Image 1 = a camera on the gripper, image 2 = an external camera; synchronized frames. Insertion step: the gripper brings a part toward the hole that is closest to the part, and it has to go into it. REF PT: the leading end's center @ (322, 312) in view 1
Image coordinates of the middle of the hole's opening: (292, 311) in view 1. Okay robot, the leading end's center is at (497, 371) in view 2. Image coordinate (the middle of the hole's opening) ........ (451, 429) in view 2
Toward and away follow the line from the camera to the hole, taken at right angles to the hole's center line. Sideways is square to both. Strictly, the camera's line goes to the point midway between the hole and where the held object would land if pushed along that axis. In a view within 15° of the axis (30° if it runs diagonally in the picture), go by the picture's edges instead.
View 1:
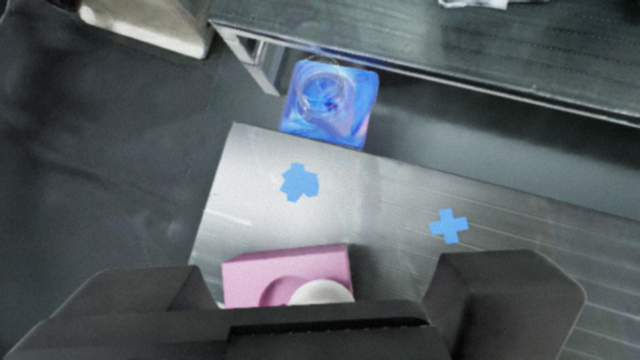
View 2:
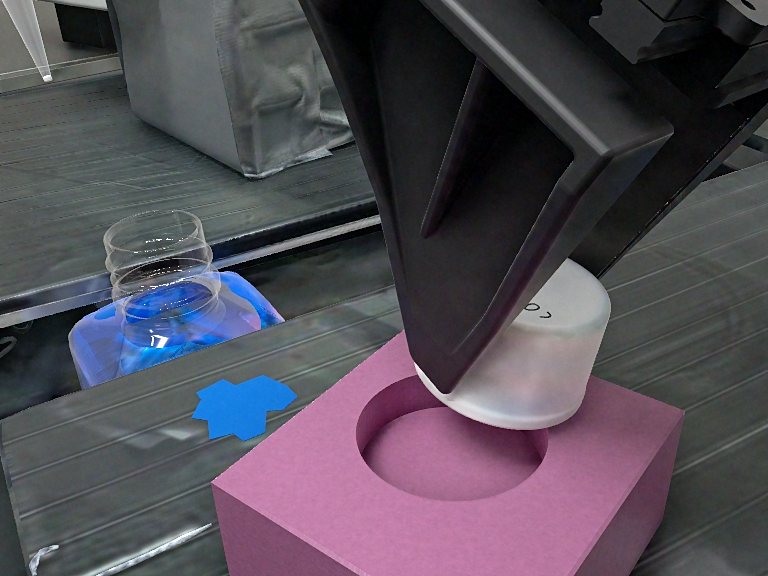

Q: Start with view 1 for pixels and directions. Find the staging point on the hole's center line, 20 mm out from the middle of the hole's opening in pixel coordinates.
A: (284, 325)
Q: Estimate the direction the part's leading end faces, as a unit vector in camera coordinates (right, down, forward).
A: [-0.02, -0.06, 1.00]
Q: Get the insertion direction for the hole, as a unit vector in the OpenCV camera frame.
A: [0.11, 0.08, 0.99]
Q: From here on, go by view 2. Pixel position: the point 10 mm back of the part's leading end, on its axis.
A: (508, 337)
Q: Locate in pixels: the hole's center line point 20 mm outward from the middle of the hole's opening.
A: (452, 357)
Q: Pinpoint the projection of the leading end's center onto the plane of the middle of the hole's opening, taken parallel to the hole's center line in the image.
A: (497, 387)
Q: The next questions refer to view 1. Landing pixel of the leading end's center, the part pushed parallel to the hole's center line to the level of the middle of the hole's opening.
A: (322, 309)
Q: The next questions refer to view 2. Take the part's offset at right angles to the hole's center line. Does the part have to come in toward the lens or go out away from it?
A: in
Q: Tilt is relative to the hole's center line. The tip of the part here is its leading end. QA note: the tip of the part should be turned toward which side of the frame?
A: Right
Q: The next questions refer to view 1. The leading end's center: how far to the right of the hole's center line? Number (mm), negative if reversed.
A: 16.8
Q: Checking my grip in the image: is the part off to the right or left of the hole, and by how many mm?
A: Right, 16.8 mm
